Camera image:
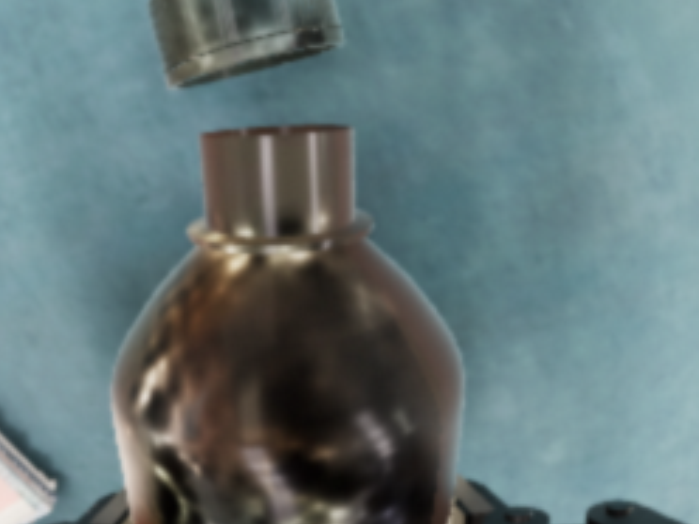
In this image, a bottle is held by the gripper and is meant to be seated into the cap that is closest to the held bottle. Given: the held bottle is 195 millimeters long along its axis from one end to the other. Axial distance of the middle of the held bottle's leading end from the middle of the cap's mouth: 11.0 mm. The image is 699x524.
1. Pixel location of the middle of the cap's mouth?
(256, 65)
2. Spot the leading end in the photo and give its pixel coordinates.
(275, 129)
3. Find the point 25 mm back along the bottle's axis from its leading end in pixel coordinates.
(282, 276)
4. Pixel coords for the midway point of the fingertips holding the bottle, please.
(292, 512)
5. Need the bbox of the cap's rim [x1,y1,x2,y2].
[176, 44, 337, 87]
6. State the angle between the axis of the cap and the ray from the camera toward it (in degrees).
86
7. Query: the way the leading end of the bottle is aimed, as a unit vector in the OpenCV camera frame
[-0.06, -0.95, -0.30]
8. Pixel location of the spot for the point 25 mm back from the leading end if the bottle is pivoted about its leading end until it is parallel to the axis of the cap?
(311, 272)
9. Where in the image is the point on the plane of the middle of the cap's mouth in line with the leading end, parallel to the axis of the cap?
(258, 64)
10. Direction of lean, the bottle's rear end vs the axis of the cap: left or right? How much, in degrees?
11° left
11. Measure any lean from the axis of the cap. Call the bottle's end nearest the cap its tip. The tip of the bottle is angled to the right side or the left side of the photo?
It is angled to the right side.
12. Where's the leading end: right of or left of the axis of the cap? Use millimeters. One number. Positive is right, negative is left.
+0.3
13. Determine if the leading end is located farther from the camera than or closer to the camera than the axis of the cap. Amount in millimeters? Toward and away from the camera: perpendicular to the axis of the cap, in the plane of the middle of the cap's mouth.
Can't tell exactly from this view: somewhere between 22.0 mm closer and 7.0 mm farther. A closer look or another angle would help.
